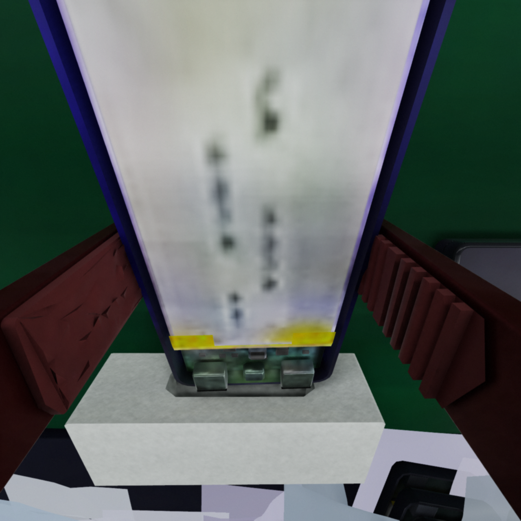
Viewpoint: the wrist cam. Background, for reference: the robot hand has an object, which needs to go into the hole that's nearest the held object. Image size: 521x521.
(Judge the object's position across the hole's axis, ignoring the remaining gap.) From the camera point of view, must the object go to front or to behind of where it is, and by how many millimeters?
To behind, 2 mm
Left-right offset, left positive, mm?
-6 mm
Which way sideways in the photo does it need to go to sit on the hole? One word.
left
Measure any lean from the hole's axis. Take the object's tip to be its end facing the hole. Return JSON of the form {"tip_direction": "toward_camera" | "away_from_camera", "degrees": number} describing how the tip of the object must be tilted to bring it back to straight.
{"tip_direction": "toward_camera", "degrees": 12}
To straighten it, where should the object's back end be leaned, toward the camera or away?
It should be leaned away from the camera.
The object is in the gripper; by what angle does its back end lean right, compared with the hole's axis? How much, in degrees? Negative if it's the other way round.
-1
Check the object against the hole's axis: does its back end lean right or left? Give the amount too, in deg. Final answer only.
Left, 1°
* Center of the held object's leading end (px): x=254, y=376
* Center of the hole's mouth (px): x=240, y=381
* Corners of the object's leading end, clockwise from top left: x=189, y=366, x=317, y=362, x=323, y=387, x=184, y=392
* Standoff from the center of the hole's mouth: 5 mm
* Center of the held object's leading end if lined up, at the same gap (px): x=240, y=373
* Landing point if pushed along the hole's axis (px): x=254, y=384
